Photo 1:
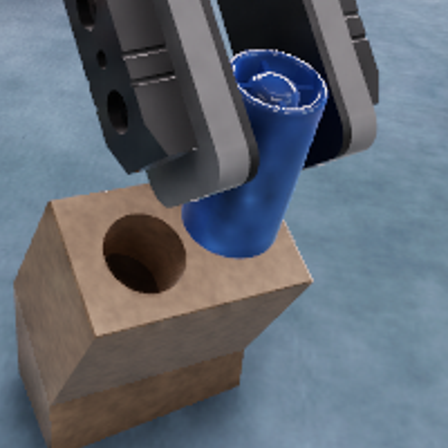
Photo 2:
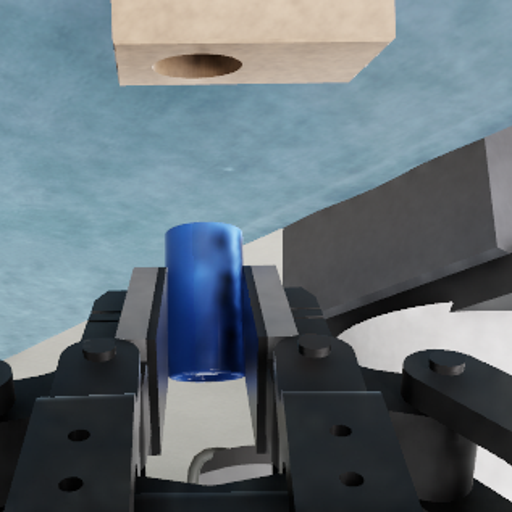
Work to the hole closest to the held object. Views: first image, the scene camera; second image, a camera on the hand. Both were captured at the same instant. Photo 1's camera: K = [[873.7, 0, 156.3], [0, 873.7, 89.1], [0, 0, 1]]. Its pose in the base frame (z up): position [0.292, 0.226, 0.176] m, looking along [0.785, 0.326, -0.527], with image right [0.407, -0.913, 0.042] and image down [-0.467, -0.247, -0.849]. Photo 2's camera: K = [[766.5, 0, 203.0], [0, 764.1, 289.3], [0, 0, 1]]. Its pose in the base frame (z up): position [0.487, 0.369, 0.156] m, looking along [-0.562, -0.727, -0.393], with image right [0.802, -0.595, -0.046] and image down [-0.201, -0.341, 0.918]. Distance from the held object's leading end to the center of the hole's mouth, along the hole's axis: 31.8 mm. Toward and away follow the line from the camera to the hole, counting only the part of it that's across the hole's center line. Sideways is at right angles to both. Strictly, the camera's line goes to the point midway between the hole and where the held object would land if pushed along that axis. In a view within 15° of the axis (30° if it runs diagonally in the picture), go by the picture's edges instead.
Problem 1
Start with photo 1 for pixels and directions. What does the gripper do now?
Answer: Tilt the held object's back end 13° right and 8° toward the camera, pivoting on its leading end. Move the held object 9 mm left and 6 mm away from the camera. Then push it straight in.
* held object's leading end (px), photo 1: [228, 221]
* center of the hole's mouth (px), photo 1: [145, 252]
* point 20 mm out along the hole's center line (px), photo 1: [177, 202]
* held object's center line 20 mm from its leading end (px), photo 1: [259, 132]
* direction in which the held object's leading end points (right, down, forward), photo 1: [-0.18, 0.77, 0.61]
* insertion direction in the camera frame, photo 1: [-0.30, 0.59, 0.75]
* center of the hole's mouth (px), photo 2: [197, 66]
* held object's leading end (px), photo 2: [203, 233]
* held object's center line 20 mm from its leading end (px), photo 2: [205, 327]
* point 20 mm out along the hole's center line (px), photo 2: [200, 170]
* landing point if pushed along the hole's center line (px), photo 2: [198, 80]
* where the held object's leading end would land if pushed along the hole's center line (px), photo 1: [168, 300]
